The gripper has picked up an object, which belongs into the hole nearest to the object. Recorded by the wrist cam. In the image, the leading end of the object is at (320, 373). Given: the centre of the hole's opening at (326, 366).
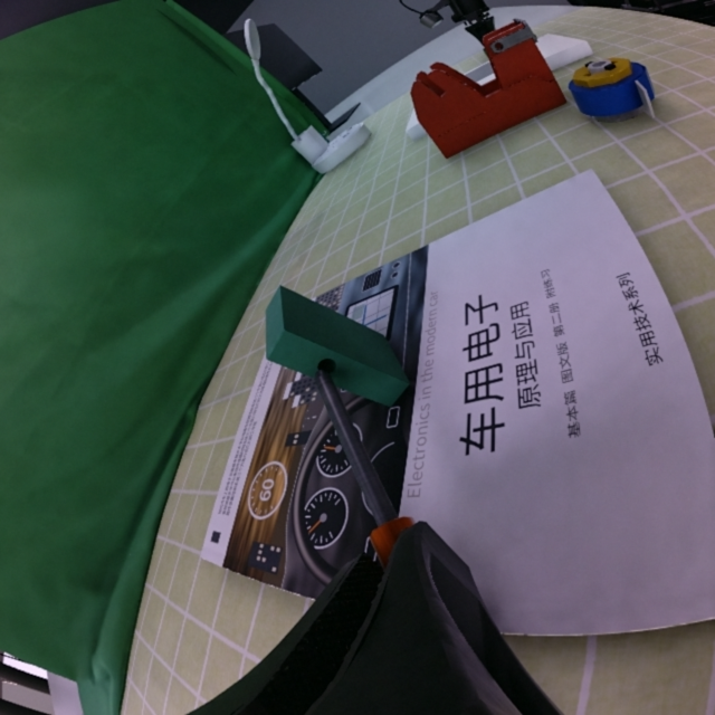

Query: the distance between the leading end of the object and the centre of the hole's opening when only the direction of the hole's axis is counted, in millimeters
2

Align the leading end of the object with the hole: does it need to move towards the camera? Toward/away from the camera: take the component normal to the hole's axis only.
yes

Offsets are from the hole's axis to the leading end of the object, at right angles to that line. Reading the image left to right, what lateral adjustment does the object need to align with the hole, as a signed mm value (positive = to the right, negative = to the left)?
+3 mm

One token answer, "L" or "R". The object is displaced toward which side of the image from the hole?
L

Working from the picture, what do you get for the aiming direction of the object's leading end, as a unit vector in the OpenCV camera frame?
[-0.37, -0.67, 0.65]

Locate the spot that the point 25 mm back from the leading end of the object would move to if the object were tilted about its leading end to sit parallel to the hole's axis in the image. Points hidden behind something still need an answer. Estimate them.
(332, 421)

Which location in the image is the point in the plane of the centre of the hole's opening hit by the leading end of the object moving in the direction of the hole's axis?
(319, 369)

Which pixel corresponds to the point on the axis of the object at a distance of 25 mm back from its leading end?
(344, 428)

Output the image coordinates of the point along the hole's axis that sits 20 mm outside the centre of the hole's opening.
(336, 402)

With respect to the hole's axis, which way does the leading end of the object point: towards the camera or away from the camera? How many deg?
12 degrees towards

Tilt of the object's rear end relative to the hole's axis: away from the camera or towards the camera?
away

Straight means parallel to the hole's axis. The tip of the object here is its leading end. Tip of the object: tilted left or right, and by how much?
Left by 8°

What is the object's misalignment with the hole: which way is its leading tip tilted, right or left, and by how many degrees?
Left, 8 degrees

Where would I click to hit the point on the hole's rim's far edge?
(328, 373)

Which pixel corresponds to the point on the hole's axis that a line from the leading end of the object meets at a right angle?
(327, 369)
